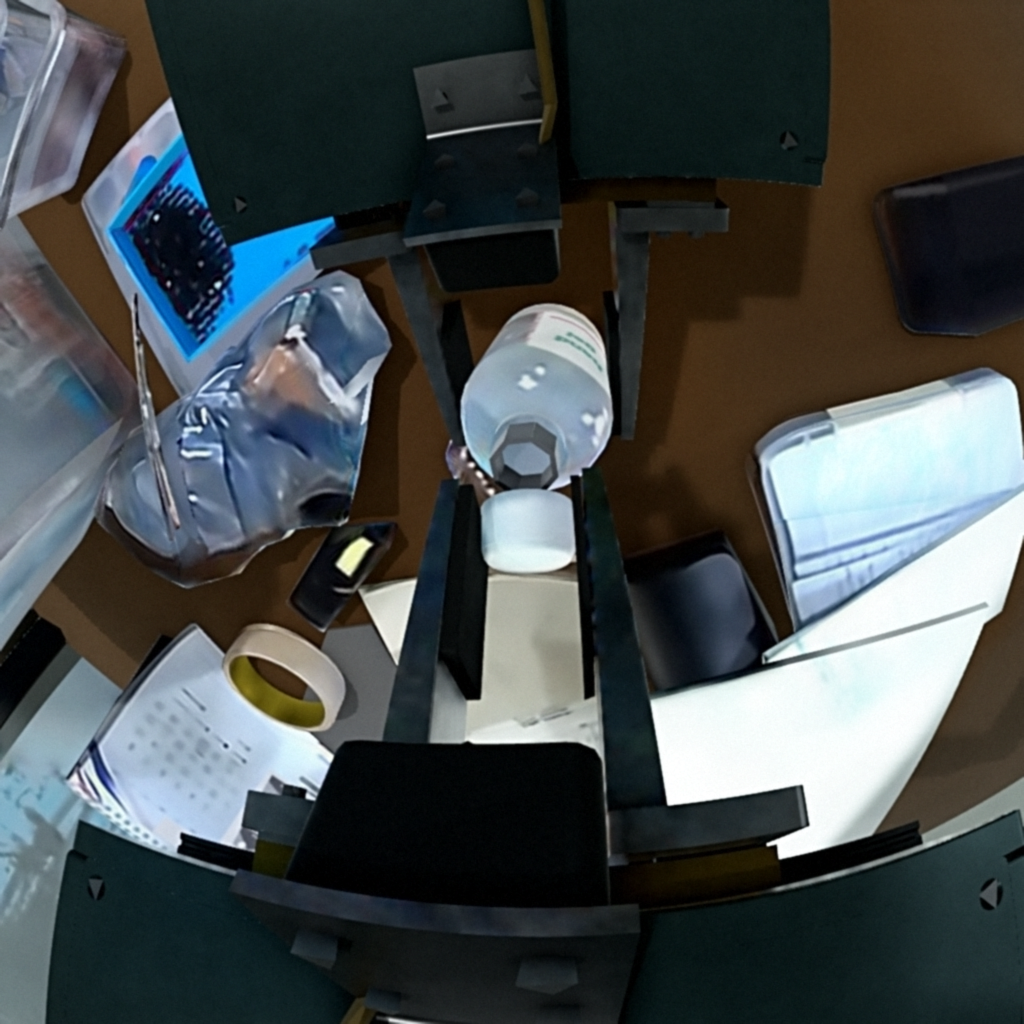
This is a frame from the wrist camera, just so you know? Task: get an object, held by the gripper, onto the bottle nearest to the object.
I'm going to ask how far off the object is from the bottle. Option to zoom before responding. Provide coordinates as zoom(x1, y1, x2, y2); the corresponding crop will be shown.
zoom(410, 400, 630, 620)
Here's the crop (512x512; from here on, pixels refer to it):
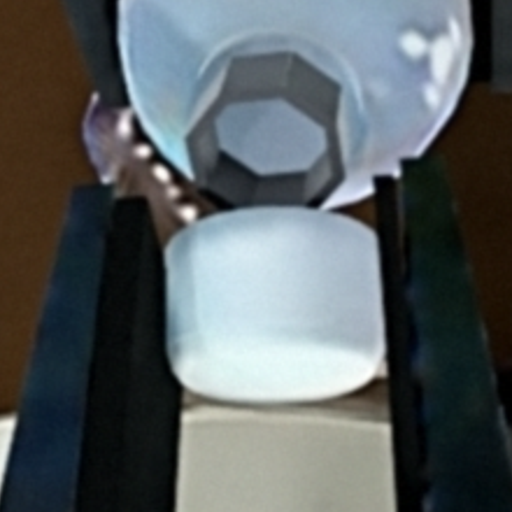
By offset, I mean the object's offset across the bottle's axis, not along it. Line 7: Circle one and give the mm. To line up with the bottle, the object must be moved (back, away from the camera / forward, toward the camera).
Forward, toward the camera, 6.8 mm
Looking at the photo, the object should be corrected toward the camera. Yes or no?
Yes
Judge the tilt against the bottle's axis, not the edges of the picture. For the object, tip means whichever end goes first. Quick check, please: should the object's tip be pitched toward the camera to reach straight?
No
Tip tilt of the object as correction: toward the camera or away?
As correction, the tip should be tilted 32.5° away from the camera.
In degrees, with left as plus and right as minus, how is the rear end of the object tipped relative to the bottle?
-11.6°
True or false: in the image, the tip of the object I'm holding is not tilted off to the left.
False
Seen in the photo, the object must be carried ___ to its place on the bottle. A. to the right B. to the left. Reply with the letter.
B
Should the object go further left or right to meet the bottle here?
left
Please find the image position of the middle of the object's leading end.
(273, 254)
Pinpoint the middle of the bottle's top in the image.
(265, 159)
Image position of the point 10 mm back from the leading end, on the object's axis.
(276, 346)
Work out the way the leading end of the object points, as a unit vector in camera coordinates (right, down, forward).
[-0.01, -0.92, 0.40]
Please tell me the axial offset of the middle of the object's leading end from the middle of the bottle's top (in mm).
6.9
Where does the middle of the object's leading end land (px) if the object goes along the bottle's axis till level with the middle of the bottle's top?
(279, 219)
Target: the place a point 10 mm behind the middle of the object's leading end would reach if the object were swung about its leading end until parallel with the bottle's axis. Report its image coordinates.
(263, 310)
